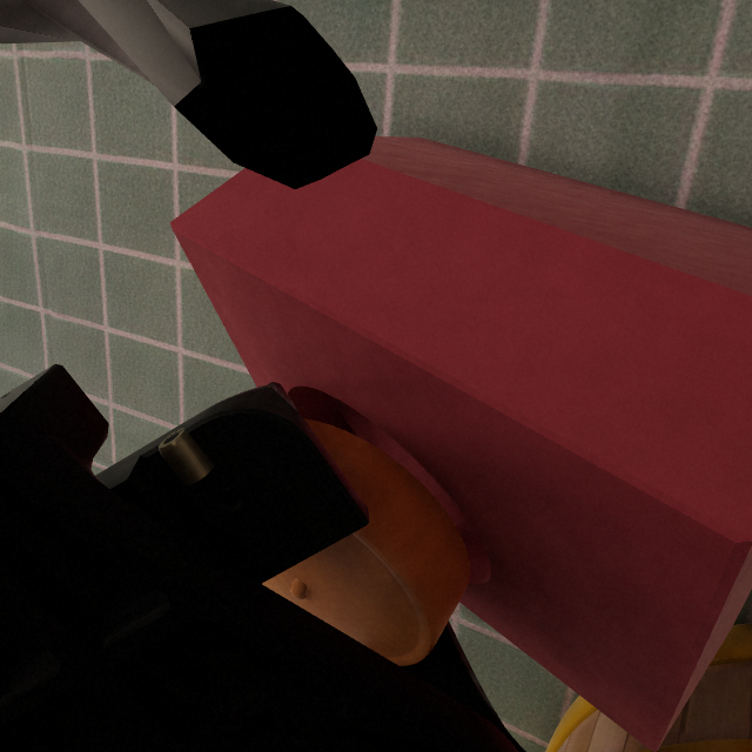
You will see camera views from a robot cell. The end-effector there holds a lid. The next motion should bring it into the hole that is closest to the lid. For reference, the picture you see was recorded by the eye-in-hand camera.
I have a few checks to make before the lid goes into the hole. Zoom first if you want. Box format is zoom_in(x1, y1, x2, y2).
zoom_in(210, 320, 600, 710)
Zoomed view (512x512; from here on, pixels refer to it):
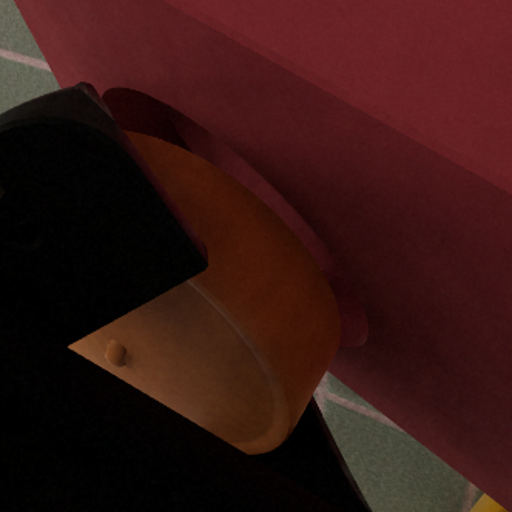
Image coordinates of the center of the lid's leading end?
[187, 260]
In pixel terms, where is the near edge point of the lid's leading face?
[248, 187]
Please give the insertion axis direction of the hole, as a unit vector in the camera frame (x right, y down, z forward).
[0.67, -0.65, 0.37]
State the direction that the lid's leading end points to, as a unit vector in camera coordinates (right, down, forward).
[0.52, -0.59, 0.62]
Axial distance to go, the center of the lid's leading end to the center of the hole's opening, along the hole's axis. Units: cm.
1.11 cm
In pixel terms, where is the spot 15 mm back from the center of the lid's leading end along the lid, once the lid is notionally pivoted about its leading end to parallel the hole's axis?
[129, 321]
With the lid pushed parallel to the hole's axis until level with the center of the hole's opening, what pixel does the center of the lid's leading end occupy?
[228, 217]
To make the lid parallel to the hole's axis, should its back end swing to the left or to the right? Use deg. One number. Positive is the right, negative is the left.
-6
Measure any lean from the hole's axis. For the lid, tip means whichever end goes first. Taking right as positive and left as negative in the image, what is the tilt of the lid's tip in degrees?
-6°
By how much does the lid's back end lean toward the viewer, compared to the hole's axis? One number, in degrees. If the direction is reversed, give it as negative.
+16
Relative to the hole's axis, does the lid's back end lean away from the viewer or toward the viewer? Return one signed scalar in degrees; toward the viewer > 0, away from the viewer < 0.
+16
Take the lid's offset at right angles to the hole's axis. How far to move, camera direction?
3.0 mm away from the camera.
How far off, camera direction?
3.0 mm too close to the camera.
